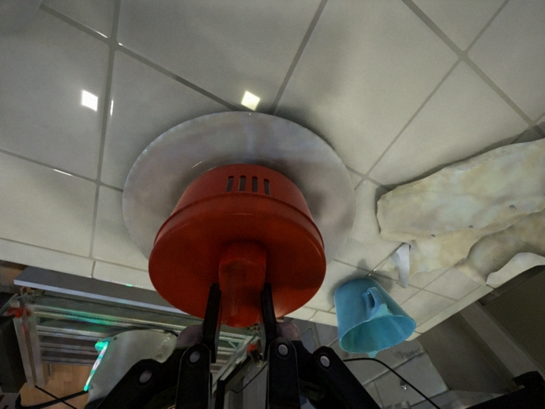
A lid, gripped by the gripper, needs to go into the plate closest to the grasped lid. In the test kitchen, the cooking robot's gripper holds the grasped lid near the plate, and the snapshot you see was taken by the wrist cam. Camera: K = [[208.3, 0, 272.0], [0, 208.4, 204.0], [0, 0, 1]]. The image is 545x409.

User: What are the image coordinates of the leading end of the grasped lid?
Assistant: (245, 223)

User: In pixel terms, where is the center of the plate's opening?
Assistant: (243, 230)

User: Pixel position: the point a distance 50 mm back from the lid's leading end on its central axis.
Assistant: (243, 267)

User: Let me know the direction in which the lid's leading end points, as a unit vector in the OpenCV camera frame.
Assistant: [-0.07, -0.56, 0.83]

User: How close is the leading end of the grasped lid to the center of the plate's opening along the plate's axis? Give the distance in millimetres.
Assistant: 2.4 mm

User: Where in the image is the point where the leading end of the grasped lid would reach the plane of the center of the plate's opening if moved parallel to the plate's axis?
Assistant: (245, 222)

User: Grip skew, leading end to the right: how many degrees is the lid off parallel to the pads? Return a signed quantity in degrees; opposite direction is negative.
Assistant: +2

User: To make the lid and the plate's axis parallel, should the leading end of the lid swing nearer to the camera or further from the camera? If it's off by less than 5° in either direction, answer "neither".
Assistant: neither

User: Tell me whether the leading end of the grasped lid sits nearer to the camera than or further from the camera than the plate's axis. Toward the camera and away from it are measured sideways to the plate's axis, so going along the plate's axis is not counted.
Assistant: nearer

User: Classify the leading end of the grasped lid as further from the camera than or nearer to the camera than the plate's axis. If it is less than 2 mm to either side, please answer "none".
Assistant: nearer

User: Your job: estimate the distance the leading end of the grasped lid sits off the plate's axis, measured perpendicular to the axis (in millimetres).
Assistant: 9.9 mm
